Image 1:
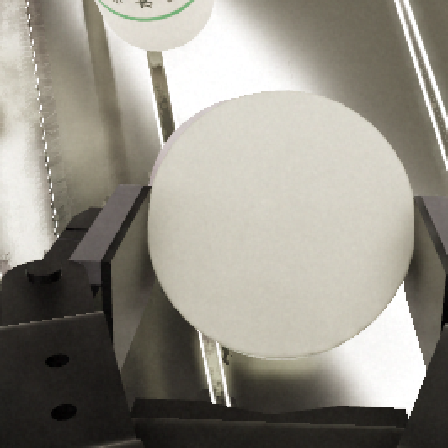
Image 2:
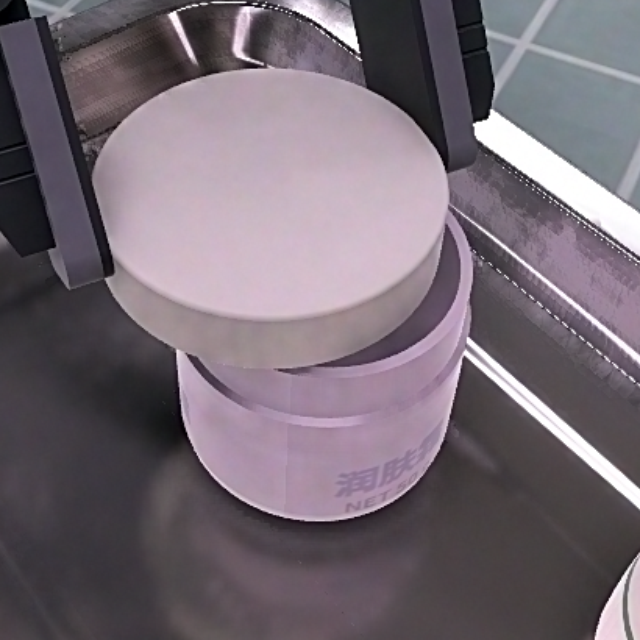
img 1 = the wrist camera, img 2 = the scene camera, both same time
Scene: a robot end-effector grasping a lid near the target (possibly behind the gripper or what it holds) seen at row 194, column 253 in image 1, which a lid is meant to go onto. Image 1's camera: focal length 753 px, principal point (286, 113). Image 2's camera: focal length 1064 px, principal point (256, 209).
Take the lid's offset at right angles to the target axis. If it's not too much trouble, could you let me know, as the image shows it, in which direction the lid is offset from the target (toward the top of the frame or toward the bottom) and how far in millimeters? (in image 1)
Toward the bottom of the frame, 7.3 mm
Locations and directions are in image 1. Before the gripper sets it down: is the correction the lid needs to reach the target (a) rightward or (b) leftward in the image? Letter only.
b
